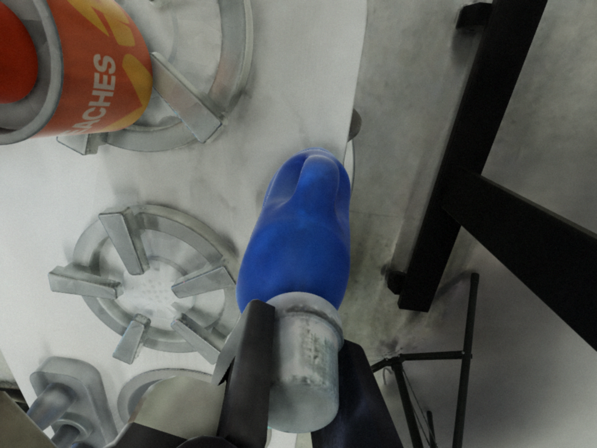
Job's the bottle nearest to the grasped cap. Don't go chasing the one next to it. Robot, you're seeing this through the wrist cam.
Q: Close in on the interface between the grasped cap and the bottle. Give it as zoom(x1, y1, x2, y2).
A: zoom(230, 250, 400, 420)
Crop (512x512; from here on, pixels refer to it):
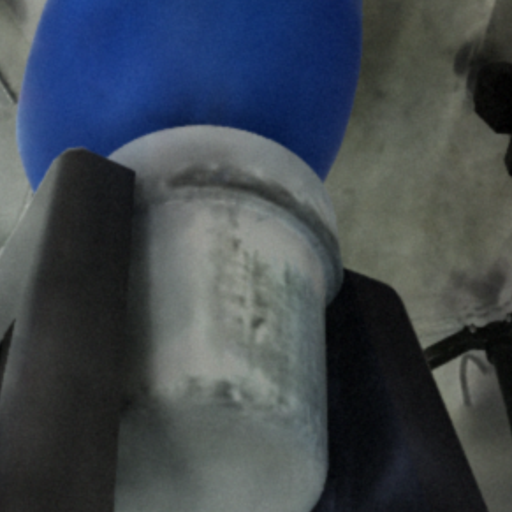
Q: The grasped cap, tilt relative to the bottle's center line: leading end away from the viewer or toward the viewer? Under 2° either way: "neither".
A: neither
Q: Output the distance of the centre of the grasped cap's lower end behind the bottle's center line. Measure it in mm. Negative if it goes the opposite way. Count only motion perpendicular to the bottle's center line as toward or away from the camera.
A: 0.3
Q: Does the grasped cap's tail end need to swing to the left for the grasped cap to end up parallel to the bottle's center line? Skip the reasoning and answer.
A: yes
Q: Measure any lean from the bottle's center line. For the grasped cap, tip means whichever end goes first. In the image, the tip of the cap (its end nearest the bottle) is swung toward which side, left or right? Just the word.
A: left
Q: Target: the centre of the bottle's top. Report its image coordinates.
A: (171, 189)
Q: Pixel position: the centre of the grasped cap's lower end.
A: (205, 226)
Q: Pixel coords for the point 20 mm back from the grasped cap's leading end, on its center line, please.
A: (198, 422)
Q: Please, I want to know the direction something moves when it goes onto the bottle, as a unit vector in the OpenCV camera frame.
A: [0.08, -0.42, 0.90]
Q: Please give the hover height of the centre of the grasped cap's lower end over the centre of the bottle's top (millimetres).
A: 4.1 mm
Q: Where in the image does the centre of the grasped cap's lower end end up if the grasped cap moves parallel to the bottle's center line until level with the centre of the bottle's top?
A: (208, 196)
